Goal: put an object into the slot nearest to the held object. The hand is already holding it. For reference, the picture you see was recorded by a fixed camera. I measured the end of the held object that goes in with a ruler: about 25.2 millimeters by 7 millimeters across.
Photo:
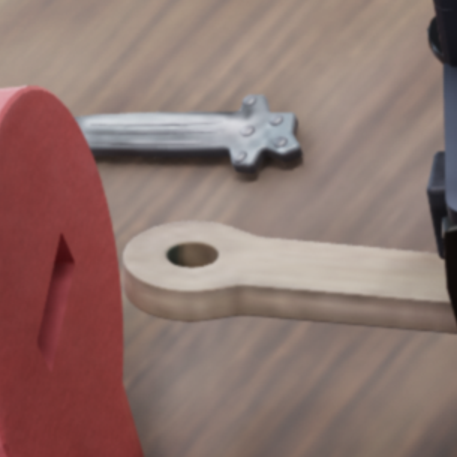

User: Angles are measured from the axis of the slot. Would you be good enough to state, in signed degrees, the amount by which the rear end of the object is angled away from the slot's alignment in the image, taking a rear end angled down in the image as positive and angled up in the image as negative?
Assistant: +9°
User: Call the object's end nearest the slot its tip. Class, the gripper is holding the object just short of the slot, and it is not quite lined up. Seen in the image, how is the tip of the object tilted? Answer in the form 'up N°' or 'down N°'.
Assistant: up 9°
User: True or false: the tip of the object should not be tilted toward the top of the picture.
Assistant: True
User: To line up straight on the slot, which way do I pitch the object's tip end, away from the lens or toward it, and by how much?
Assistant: Away from the lens, 6°
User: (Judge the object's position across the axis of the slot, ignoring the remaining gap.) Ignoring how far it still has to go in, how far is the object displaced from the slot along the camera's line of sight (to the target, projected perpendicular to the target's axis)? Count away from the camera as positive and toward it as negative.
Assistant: -2.6 mm
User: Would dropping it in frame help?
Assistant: Yes
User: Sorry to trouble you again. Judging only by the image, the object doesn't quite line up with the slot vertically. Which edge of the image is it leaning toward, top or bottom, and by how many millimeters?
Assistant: Top, 5.9 mm
